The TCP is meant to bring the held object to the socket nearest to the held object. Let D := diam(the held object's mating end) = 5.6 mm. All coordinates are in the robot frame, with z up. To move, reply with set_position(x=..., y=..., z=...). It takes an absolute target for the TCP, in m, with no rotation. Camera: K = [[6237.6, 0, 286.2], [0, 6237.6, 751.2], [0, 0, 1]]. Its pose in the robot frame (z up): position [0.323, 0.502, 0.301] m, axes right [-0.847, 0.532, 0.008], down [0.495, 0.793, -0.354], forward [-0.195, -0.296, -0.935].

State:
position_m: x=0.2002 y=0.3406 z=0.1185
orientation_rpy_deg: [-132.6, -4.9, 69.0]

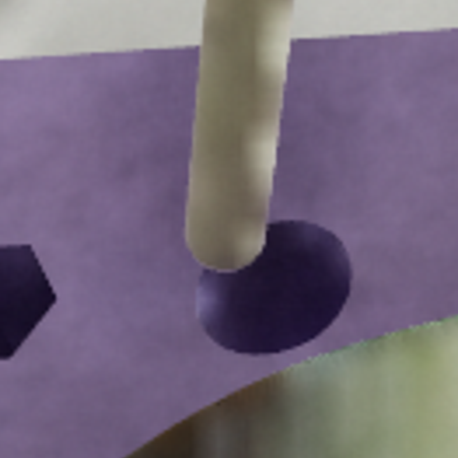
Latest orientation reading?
[-132.6, -4.9, 69.0]

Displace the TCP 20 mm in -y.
set_position(x=0.2002, y=0.3206, z=0.1185)
